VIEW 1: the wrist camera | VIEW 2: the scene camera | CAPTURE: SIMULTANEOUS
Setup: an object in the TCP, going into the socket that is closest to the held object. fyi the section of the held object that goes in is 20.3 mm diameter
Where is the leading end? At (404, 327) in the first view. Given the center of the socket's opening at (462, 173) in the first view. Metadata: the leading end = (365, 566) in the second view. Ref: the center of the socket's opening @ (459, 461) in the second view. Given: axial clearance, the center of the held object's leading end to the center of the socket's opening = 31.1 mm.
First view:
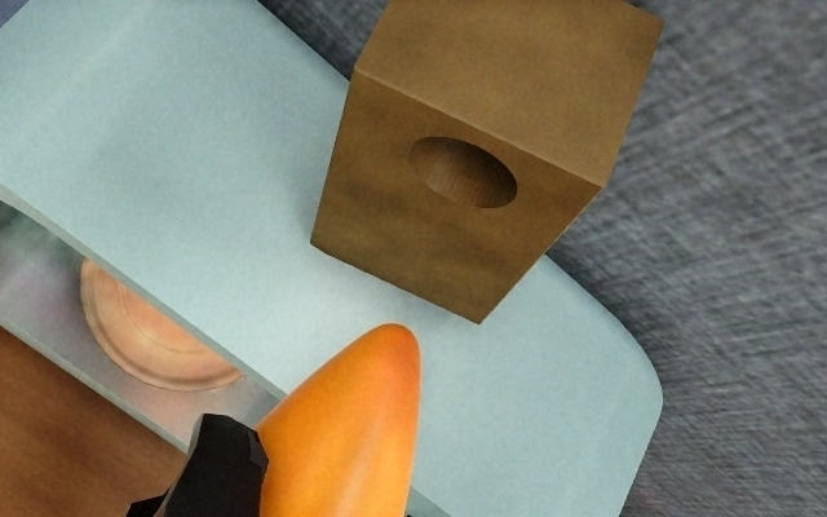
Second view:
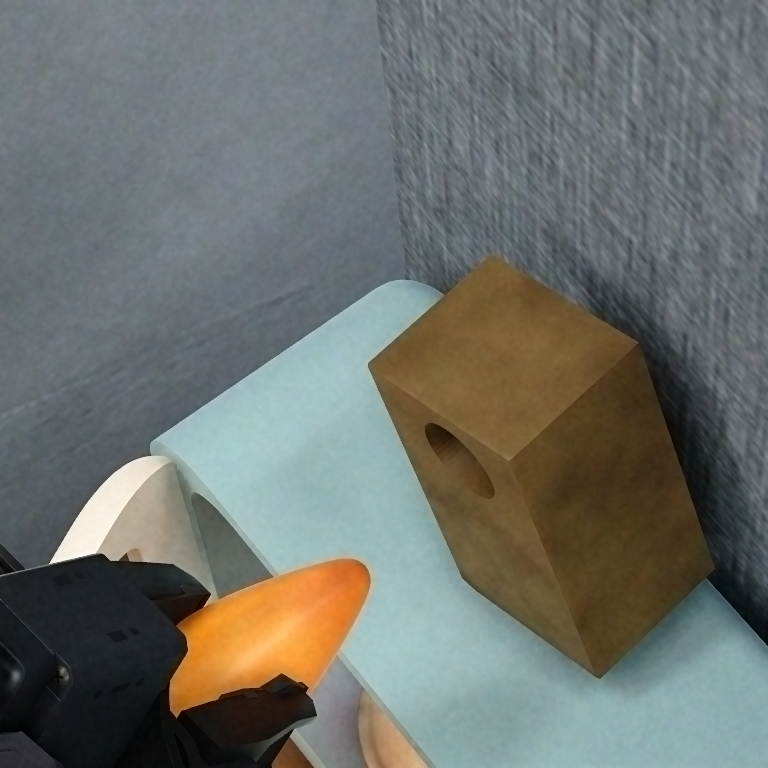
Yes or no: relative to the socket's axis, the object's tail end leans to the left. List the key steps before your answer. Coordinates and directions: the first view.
Leading end at (404, 327)
30 mm back along its center line: (321, 482)
If it were straight, that would be at (333, 488)
The difference has a component of 13.3 px to the left
At about 6.22 px/mm, that's 13.3 / 6.22 = 2.1 mm
Its tail end leans asin(2.1 / 30) = 4° that way, so its leading end points to the right
So: yes
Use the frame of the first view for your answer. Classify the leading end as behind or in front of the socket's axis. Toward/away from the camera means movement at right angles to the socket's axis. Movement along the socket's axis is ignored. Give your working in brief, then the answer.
The first view: leading end at (404, 327), socket at (462, 173)
The second view: leading end at (365, 566), socket at (459, 461)
Let g be the gap along the axis, d the offset away from the first view's camera, and s the offset to the right in the first view
s ≈ 1.5 mm
In the first view it looks 28.4 mm out along the axis: 0.86 g + 0.5 d = 28.4
In the second view it looks 3.2 mm across the axis (down is positive): 0.68 d + 0.74 s = 3.2
Solving: g = 31.2 mm, d = 3.1 mm
So: behind
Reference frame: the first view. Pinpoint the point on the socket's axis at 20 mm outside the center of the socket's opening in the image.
(422, 264)
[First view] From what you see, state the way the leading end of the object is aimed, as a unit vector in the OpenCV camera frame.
[0.44, -0.80, 0.41]
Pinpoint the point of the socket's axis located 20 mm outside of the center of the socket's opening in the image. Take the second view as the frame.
(393, 520)
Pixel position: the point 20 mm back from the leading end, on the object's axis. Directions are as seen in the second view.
(294, 624)
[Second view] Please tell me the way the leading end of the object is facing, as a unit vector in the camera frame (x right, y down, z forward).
[0.76, -0.61, 0.24]
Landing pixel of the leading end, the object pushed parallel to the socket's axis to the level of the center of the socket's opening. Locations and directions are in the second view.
(468, 473)
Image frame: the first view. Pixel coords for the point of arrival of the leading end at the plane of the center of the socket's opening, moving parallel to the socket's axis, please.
(466, 184)
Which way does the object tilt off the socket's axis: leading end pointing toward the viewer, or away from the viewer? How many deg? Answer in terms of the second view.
3 degrees toward
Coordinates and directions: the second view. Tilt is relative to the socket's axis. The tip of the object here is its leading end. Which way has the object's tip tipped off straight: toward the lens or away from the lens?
Toward the lens, by 3°.
